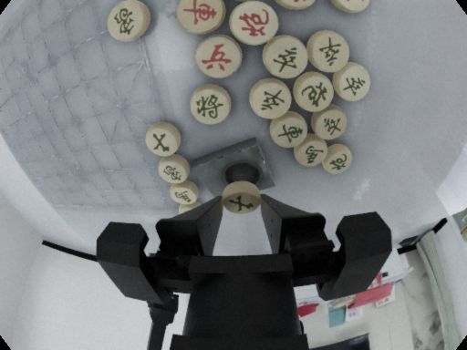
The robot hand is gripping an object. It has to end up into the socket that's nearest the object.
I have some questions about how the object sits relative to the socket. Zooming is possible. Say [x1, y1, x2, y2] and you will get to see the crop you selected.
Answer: [190, 140, 290, 240]
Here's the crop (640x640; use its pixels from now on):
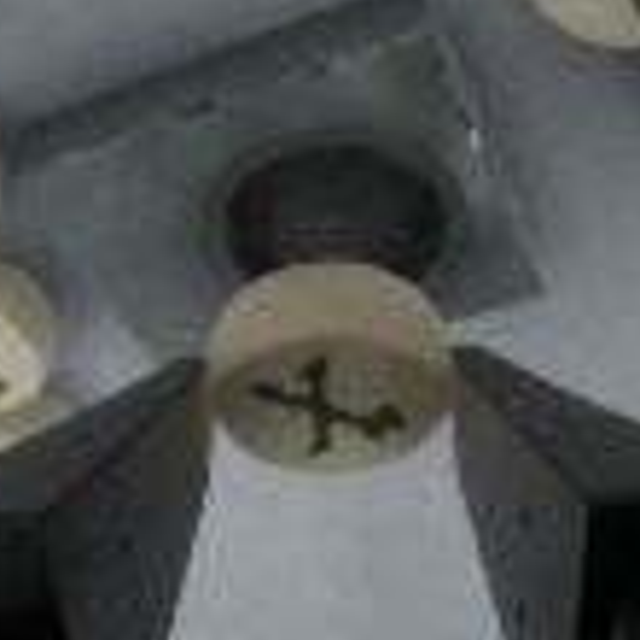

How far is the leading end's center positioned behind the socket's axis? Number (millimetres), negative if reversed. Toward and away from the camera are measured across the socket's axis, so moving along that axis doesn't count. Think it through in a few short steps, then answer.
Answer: Leading end at (329, 339), socket at (335, 232)
Gap along the axis ≈ 28.6 mm
Pushed straight in, it lands at (328, 210)
Its miss has a component of 22.5 px toward the viewer
Scale that way ≈ 4.3 px/mm
Offset = 22.5 / 4.3 = 5.2 mm
Final answer: -5.2

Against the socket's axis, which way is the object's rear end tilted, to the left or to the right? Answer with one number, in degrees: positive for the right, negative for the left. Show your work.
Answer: Leading end at (329, 339)
10 mm back along its center line: (330, 391)
If it were straight, that would be at (329, 391)
The difference has a component of 0.6 px to the right
At about 6.8 px/mm, that's 0.6 / 6.8 = 0.1 mm
Its rear end leans asin(0.1 / 10) = 1° that way, so its leading end points to the left
Final answer: 1

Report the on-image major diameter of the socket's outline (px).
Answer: 224 px

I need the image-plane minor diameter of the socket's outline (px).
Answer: 163 px

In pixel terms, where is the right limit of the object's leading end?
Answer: (444, 337)

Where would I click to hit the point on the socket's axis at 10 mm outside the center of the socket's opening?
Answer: (335, 275)

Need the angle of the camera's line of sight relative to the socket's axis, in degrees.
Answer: 44 deg

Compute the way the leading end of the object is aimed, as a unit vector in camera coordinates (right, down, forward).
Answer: [0.02, -0.70, 0.72]

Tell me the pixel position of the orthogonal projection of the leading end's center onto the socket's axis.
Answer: (336, 361)
